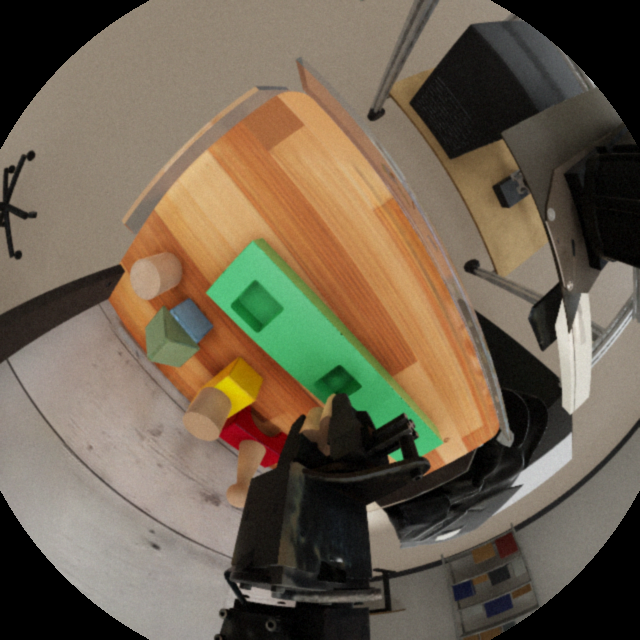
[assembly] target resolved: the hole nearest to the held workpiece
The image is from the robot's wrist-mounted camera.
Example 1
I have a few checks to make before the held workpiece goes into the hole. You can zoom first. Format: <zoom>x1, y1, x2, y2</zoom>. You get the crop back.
<zoom>260, 330, 400, 470</zoom>
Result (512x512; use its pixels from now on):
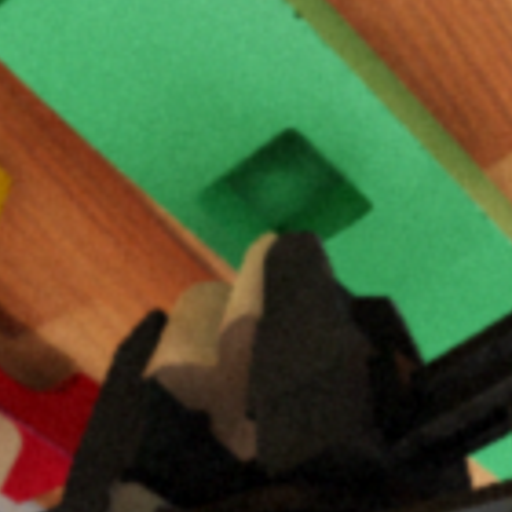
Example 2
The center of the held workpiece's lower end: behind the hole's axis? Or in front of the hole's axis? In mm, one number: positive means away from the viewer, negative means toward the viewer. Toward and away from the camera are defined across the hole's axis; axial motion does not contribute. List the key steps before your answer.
Leading end at (266,309), hole at (283,203)
Gap along the axis ≈ 21.4 mm
Pushed straight in, it lands at (266,235)
Its miss has a component of 31.9 px away from the viewer
Scale that way ≈ 3.95 px/mm
Offset = 31.9 / 3.95 = 8.1 mm
Final answer: 8.1
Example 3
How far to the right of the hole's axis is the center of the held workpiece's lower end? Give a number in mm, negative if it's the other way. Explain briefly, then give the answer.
Leading end at (266,309), hole at (283,203)
Gap along the axis ≈ 21.4 mm
Pushed straight in, it lands at (266,235)
Its miss has a component of 18.3 px to the left
Scale that way ≈ 5.1 px/mm
Offset = 18.3 / 5.1 = 3.6 mm
Final answer: -3.6
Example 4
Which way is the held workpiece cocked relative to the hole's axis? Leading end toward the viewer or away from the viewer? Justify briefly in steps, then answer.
If it were straight, the held workpiece would be seen about 44° from end-on
It's seen about 35° from end-on
Its tail end leans 44 - 35 = 9° toward the viewer, so its leading end points away from the viewer
Final answer: away
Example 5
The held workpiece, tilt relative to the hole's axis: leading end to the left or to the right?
right
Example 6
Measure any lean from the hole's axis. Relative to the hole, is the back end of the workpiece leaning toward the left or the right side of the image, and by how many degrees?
Toward the left side, 9 degrees
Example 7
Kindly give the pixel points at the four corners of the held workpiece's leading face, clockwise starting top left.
(172,295), (273,227), (363,321), (261,383)
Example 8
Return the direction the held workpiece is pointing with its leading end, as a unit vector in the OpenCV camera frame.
[0.19, -0.21, 0.96]
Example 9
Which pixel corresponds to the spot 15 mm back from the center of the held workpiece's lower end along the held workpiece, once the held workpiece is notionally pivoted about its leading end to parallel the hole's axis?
(267,370)
